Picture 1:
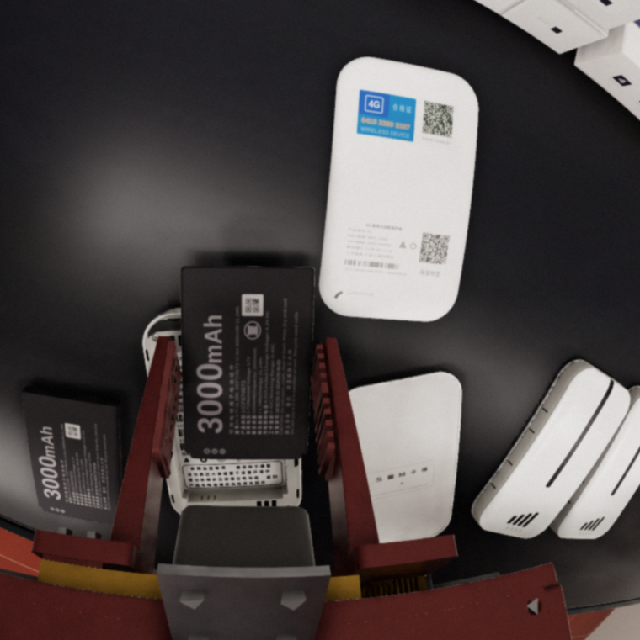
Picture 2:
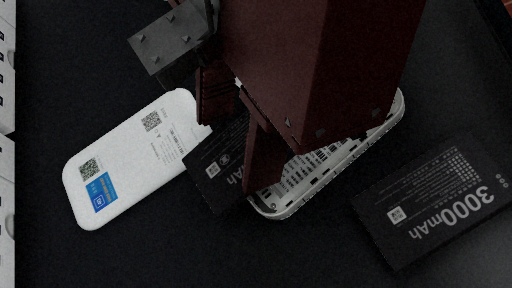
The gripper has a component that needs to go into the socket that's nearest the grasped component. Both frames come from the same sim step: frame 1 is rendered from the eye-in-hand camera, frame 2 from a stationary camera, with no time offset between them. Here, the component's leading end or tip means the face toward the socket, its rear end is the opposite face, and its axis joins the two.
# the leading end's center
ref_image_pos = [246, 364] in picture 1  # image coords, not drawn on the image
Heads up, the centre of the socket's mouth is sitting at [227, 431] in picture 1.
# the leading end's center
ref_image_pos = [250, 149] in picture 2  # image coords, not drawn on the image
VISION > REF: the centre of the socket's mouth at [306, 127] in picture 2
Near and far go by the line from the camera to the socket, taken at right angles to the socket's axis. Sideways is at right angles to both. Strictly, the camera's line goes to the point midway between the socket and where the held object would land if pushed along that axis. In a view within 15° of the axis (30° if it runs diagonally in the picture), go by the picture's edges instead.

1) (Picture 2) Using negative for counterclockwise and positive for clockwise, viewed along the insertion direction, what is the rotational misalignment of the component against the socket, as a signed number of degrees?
+5°
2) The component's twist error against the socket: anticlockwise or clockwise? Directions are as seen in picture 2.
The twist error is clockwise.
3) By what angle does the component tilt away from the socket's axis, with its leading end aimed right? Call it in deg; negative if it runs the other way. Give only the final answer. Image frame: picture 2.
+7
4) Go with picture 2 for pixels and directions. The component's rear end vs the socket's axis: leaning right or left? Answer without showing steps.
left
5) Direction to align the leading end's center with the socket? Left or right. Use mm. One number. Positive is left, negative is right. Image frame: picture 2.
-33.7
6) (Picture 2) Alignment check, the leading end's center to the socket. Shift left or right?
right
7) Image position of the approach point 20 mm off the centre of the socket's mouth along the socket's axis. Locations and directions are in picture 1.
[225, 458]
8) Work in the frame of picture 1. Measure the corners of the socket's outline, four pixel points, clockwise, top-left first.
[156, 350], [282, 342], [288, 497], [182, 502]
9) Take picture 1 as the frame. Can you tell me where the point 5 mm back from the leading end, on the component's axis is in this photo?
[246, 368]
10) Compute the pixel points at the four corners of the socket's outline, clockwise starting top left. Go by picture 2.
[233, 144], [330, 61], [384, 109], [280, 199]
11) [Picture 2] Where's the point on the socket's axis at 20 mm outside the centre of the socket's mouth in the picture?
[295, 111]
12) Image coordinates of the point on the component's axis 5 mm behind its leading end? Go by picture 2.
[246, 146]
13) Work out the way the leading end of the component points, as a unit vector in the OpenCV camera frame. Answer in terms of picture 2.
[0.46, 0.36, 0.81]
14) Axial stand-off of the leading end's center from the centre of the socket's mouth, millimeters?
5.5 mm
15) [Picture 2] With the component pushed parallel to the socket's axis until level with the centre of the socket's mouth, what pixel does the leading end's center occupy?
[253, 153]
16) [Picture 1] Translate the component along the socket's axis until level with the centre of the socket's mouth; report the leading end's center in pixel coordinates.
[246, 359]
